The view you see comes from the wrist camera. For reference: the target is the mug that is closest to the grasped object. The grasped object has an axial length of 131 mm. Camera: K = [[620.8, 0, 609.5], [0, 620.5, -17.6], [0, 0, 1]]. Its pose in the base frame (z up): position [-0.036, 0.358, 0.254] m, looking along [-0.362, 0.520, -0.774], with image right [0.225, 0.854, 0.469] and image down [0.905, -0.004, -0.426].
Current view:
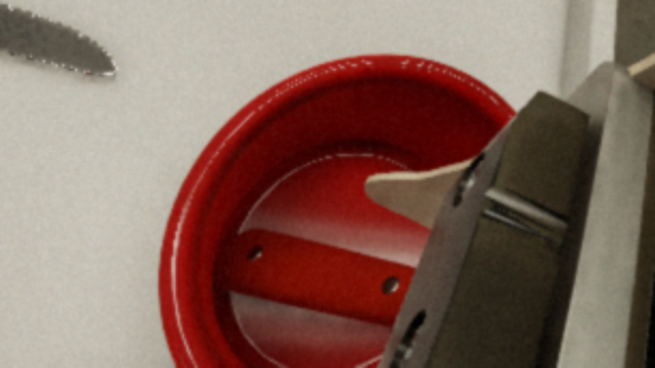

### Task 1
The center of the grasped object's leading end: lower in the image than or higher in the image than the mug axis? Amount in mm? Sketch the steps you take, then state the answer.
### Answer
Leading end at (413, 217), mug at (386, 232)
Gap along the axis ≈ 3.4 mm
Pushed straight in, it lands at (410, 219)
Its miss has a component of 14.5 px toward the top of the picture
Scale that way ≈ 4.35 px/mm
Offset = 14.5 / 4.35 = 3.3 mm
Final answer: 3.3 mm higher
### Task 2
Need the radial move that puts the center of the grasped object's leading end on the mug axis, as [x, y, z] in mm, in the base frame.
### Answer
[1.8, -6.1, 0.0]
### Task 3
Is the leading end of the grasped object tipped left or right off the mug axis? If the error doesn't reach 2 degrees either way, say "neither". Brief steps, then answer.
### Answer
Leading end at (413, 217)
20 mm back along its center line: (434, 208)
If it were straight, that would be at (434, 205)
The difference has a component of 1.0 px right
At about 4.53 px/mm, that's 1.0 / 4.53 = 0.2 mm
Its rear end leans asin(0.2 / 20) = 1° that way, so its leading end points left
Final answer: neither
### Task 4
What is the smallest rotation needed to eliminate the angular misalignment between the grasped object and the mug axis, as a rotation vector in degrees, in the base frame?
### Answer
[0, -2, 0]
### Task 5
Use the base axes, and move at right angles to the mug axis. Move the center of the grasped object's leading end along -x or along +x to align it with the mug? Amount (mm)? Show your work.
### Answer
Move right ≈ -5.4 mm, along [0.25, 0.97, 0.00]
Move toward the bottom of the picture ≈ 3.3 mm, along [0.97, -0.25, 0.00]
x: -5.4 × 0.25 + 3.3 × 0.97 = 1.9 mm
Final answer: 1.9 mm +x
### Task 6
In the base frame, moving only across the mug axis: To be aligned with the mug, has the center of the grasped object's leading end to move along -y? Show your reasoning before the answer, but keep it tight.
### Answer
Move right ≈ -5.4 mm, along [0.25, 0.97, 0.00]
Move toward the bottom of the picture ≈ 3.3 mm, along [0.97, -0.25, 0.00]
y: -5.4 × 0.97 + 3.3 × -0.25 = -6.1 mm
Final answer: Yes
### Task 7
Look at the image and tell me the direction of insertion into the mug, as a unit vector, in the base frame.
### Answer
[0.00, 0.00, -1.00]
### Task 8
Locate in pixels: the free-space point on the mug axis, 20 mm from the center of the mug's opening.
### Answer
(403, 222)
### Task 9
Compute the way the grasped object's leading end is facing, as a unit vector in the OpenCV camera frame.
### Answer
[-0.48, 0.40, 0.78]
